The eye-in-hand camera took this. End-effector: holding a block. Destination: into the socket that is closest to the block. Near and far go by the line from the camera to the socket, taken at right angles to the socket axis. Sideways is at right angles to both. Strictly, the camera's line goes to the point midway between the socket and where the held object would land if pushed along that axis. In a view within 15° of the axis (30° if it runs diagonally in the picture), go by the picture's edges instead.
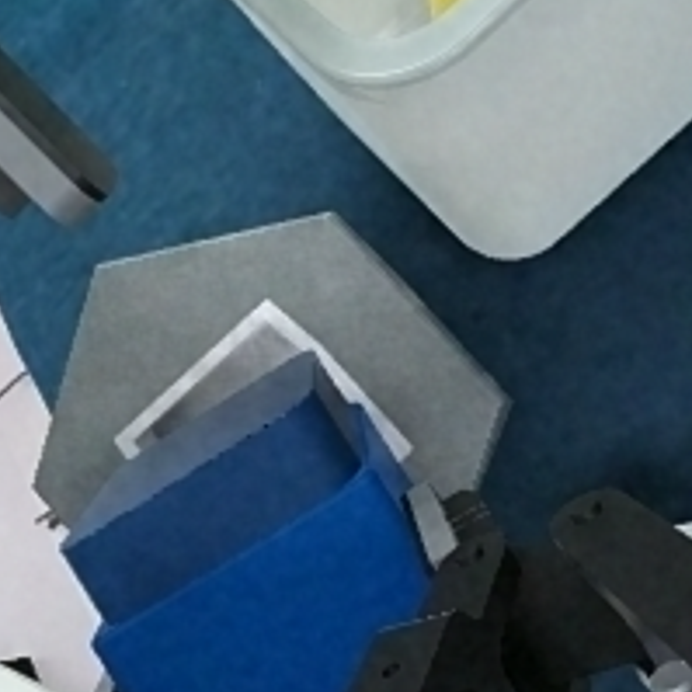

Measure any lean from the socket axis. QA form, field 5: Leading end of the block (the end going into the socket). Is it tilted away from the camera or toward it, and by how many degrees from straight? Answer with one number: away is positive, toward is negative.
3°
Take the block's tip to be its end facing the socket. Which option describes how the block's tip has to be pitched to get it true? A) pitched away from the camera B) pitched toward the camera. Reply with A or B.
B
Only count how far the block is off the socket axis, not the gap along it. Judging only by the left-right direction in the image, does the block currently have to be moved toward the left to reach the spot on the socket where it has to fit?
Yes
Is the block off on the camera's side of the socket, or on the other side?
the camera's side
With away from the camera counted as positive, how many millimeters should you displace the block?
11 mm
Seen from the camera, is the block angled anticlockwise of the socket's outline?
No
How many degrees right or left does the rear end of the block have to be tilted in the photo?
4° left.
